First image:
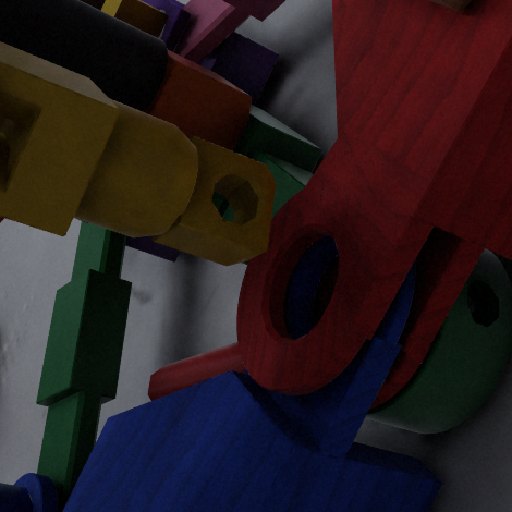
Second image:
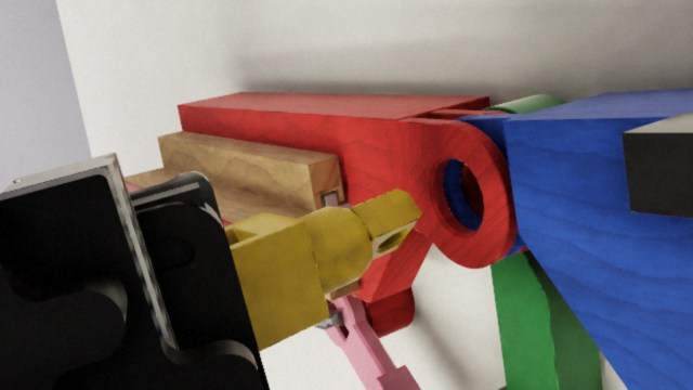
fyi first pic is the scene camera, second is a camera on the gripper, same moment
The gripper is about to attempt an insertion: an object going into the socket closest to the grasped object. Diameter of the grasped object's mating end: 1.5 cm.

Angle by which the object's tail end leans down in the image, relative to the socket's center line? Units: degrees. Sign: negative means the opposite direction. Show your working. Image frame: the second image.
Leading end at (406, 215)
30 mm back along its center line: (301, 260)
If it were straight, that would be at (297, 251)
The difference has a component of 10.1 px down in the image
At about 4.55 px/mm, that's 10.1 / 4.55 = 2.2 mm
Its tail end leans asin(2.2 / 30) = 4° that way, so its leading end points up in the image
So: 4
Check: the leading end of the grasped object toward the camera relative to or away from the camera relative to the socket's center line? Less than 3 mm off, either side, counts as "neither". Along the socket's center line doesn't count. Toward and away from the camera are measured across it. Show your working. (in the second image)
The second image: leading end at (406, 215), socket at (454, 197)
The first image: leading end at (262, 221), socket at (298, 282)
Let g be the gap along the axis, d the offset away from the second image's camera, and s the offset downward in the second image
s ≈ 0.5 mm
In the second image it looks 12.2 mm out along the axis: 0.8 g + 0.59 d = 12.2
In the first image it looks -7.2 mm across the axis (down is positive): -1.0 d + 0.06 s = -7.2
Solving: g = 9.9 mm, d = 7.2 mm
So: away
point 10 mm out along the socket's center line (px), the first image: (248, 264)
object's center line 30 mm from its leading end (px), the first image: (87, 156)
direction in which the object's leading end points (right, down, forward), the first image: [0.81, 0.33, 0.48]
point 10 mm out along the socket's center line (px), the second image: (421, 208)
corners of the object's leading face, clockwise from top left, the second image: (408, 187), (425, 213), (405, 241), (389, 216)
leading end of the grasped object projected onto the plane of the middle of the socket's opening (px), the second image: (438, 204)
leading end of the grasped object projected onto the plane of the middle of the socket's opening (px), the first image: (310, 240)
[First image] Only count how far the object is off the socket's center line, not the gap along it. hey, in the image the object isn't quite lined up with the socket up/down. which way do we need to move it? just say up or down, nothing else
down
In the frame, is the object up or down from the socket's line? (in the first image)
It's up from the line in the frame.
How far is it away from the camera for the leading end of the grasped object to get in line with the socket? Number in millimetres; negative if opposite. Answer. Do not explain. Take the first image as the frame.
-1.1
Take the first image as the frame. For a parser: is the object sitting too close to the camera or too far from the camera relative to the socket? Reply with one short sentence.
It is too far from the camera.
